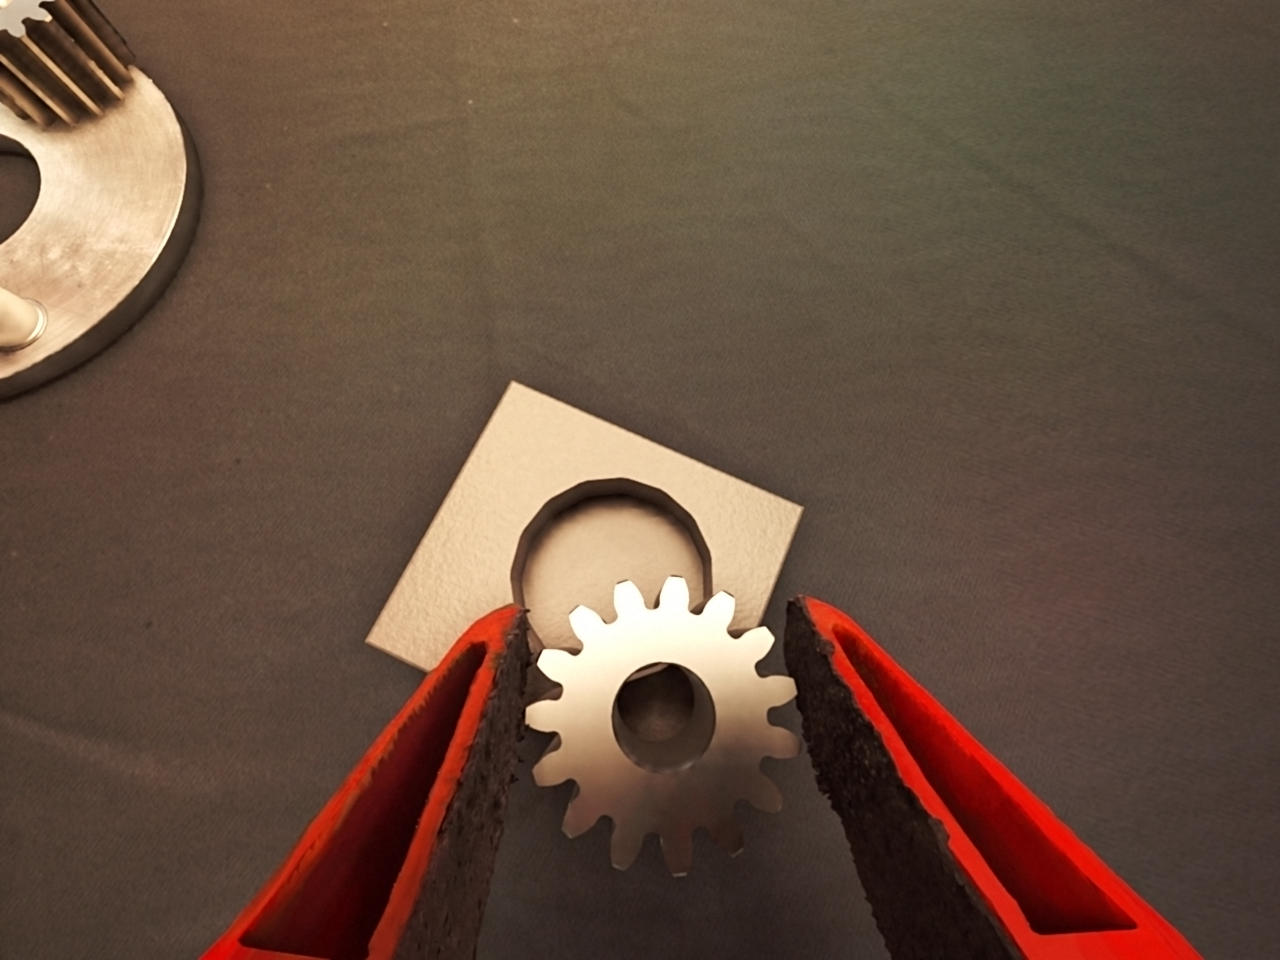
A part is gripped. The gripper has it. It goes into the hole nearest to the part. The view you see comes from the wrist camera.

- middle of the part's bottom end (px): (655, 698)
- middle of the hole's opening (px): (612, 575)
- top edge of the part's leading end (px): (654, 587)
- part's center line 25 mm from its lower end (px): (663, 715)
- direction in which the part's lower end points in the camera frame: [-0.02, 0.27, 0.96]
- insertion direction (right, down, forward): [-0.03, 0.26, 0.96]
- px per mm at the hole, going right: 4.6
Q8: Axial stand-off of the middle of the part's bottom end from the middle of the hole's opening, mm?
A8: Unclear from nearly end-on: roughly 0 to 10 mm. A side view would help.
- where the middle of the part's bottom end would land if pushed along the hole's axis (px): (653, 694)
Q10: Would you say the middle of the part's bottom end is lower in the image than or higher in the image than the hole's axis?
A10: lower
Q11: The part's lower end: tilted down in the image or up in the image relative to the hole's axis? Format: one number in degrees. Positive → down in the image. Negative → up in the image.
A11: 0
